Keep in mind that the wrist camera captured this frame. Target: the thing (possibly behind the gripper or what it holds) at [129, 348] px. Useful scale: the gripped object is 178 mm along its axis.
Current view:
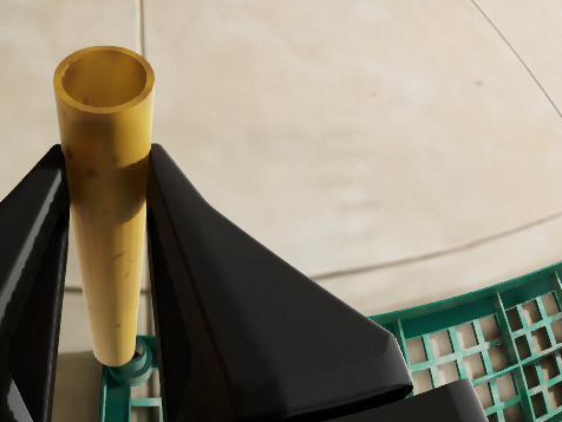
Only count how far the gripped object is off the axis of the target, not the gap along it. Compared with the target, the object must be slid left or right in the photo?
Right

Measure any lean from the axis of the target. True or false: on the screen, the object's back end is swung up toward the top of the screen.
True
